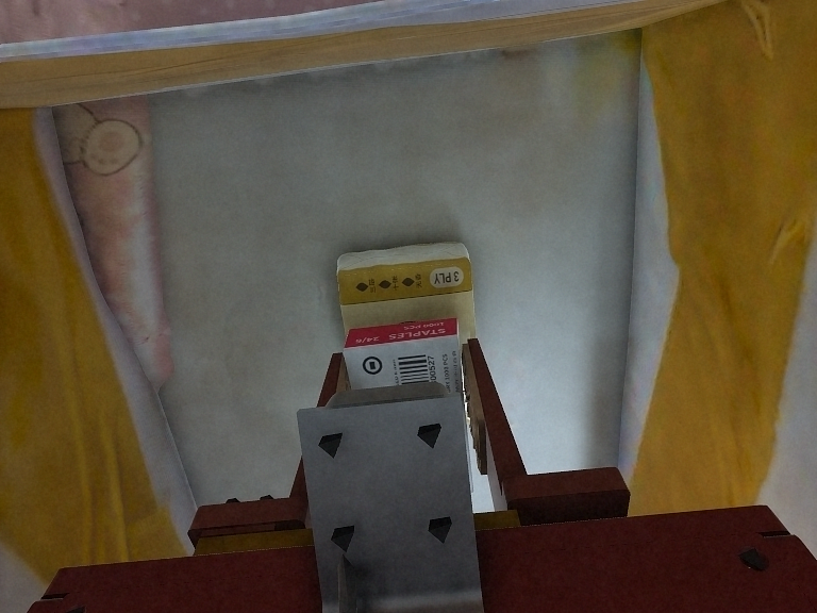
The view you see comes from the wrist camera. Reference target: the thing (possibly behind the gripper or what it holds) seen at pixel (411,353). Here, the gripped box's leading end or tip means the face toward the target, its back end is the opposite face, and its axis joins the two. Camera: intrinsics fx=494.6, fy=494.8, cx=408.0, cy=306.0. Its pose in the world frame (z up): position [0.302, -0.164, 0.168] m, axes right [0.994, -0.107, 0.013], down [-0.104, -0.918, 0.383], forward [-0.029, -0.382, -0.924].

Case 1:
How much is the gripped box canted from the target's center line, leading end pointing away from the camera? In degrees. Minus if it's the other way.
-3
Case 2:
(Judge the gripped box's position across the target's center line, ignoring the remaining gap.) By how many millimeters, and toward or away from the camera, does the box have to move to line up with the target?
11 mm toward the camera.
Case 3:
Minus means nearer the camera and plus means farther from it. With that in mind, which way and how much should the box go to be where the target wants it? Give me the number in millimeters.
-11 mm
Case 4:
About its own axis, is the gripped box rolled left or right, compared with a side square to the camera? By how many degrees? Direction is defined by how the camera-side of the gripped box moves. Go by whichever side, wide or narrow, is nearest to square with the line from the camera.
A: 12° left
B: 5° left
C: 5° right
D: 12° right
B
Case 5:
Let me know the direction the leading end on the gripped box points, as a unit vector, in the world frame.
[0.01, 0.06, -1.00]
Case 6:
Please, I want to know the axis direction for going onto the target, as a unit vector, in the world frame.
[0.00, 0.00, -1.00]
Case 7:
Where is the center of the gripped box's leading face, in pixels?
(413, 401)
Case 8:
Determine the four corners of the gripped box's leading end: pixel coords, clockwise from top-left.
(348, 327), (457, 316), (469, 465), (376, 474)
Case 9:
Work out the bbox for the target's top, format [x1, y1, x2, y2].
[339, 265, 477, 426]
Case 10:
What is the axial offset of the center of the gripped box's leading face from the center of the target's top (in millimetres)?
19
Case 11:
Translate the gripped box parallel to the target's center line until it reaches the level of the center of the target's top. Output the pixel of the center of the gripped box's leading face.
(412, 376)
